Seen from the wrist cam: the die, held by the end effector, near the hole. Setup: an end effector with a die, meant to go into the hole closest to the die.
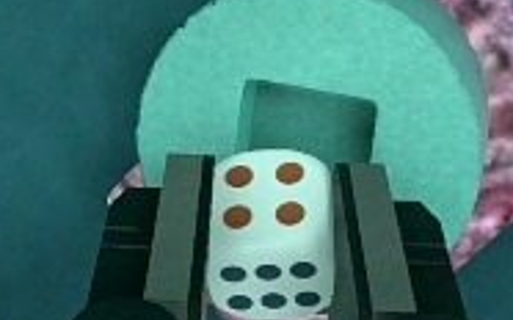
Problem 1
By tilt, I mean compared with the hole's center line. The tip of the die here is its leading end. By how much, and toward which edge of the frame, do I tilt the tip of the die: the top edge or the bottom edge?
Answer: 29° toward the bottom edge
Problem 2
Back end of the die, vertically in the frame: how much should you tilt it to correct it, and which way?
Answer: 29°, up
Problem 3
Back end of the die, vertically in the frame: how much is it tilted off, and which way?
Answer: 29°, down
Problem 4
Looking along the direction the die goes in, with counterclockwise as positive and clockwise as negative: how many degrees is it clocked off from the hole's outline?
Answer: 9°
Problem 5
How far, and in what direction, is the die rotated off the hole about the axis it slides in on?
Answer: 9 degrees counterclockwise
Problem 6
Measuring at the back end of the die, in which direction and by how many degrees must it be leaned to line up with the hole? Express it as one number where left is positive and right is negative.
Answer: +10°
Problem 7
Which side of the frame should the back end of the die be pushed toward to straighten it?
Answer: Left
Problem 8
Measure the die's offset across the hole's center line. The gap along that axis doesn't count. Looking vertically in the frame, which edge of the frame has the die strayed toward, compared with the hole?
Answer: The top edge
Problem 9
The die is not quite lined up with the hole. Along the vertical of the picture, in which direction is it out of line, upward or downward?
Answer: Upward
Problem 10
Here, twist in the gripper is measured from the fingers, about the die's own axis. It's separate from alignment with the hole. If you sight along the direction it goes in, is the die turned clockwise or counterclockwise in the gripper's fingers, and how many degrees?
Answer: Counterclockwise, 10 degrees
